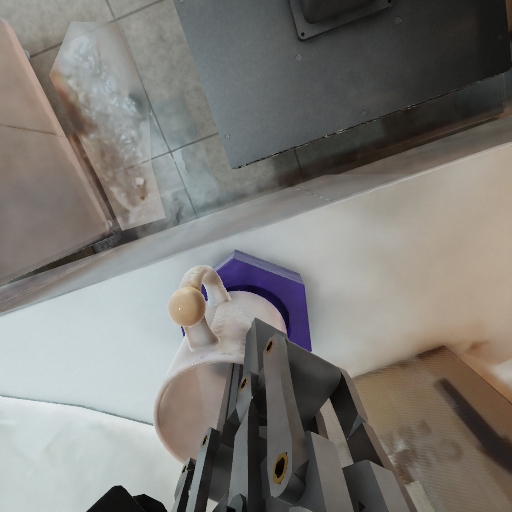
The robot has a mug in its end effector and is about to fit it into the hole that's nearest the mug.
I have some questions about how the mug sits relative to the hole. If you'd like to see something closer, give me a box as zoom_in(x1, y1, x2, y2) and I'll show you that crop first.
zoom_in(160, 240, 320, 400)
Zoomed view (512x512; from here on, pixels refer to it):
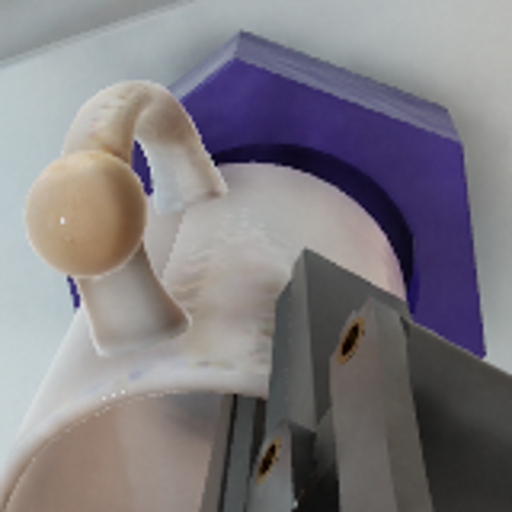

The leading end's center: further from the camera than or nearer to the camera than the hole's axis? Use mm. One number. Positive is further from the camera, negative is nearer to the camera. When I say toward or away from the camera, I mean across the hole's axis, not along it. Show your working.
Leading end at [252, 299], hole at [272, 281]
Gap along the axis ≈ 17.7 mm
Pushed straight in, it lands at [256, 267]
Its miss has a component of 12.0 px nearer to the camera
Scale that way ≈ 3.12 px/mm
Offset = 12.0 / 3.12 = 3.8 mm
Answer: -3.8
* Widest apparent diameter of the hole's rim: 294 px
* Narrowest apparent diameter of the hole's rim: 264 px
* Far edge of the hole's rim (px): [260, 408]
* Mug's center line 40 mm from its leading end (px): [239, 388]
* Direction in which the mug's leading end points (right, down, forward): [0.02, -0.26, 0.97]
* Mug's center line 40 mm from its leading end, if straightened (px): [242, 388]
